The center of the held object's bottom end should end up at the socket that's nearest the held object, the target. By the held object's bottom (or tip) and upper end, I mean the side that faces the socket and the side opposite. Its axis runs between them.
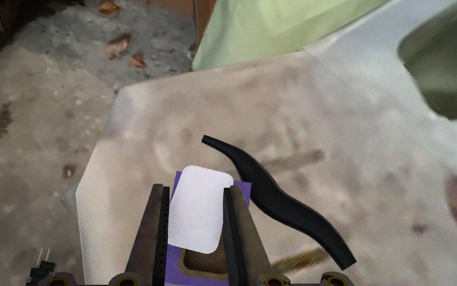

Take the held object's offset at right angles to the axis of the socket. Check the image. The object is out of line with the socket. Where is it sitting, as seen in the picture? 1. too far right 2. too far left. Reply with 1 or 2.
2
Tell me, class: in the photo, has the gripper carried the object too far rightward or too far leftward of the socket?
It has carried it too far leftward.
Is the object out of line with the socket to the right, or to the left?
left
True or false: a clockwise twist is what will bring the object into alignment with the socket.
False
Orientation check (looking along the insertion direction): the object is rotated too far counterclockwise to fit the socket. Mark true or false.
False
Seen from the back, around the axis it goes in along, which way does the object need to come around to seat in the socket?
Counterclockwise
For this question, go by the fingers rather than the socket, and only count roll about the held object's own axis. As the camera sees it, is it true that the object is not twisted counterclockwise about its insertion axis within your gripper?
Yes
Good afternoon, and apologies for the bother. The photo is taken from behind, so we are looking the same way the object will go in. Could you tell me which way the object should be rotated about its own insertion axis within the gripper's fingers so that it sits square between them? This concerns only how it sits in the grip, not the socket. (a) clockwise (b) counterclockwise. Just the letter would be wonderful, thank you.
b
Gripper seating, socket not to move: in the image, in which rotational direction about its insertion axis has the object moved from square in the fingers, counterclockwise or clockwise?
Clockwise
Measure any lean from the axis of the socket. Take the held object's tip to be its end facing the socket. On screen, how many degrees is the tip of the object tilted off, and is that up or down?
15°, down
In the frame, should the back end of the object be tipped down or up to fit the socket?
down
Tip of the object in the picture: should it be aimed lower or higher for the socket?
higher
